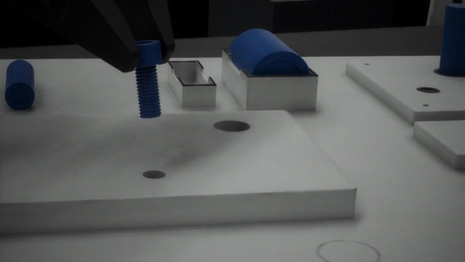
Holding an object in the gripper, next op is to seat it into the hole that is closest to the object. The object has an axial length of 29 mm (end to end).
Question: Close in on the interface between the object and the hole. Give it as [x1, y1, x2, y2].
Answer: [50, 40, 250, 240]
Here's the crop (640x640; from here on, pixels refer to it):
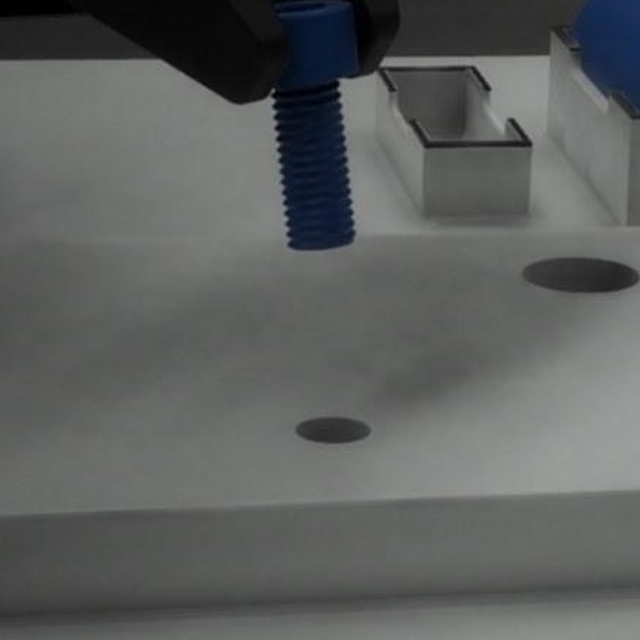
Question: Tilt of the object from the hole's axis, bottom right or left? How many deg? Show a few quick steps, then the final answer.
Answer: Bottom at [322, 243]
20 mm back along its center line: [304, 79]
If it were straight, that would be at [325, 81]
The difference has a component of 20.6 px left
At about 8.49 px/mm, that's 20.6 / 8.49 = 2.4 mm
Its upper end leans asin(2.4 / 20) = 7° that way, so its bottom points right
Answer: 7° right
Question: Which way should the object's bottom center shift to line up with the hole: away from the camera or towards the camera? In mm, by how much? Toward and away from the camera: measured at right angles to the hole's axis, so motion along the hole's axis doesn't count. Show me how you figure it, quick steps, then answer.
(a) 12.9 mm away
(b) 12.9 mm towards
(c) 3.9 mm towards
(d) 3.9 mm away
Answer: Bottom at [322, 243], hole at [333, 429]
Gap along the axis ≈ 22.2 mm
Pushed straight in, it lands at [318, 417]
Its miss has a component of 11.3 px away from the camera
Scale that way ≈ 2.87 px/mm
Offset = 11.3 / 2.87 = 3.9 mm
Answer: c
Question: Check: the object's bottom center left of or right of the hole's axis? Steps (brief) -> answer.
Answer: Bottom at [322, 243], hole at [333, 429]
Gap along the axis ≈ 22.2 mm
Pushed straight in, it lands at [318, 417]
Its miss has a component of 14.6 px left
Scale that way ≈ 8.24 px/mm
Offset = 14.6 / 8.24 = 1.8 mm
Answer: Left
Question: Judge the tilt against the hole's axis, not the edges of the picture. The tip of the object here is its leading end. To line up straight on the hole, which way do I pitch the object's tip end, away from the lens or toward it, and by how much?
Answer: Away from the lens, 5°
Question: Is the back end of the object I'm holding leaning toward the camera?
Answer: No.
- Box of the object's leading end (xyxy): [287, 235, 356, 251]
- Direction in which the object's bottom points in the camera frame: [0.08, 0.97, 0.24]
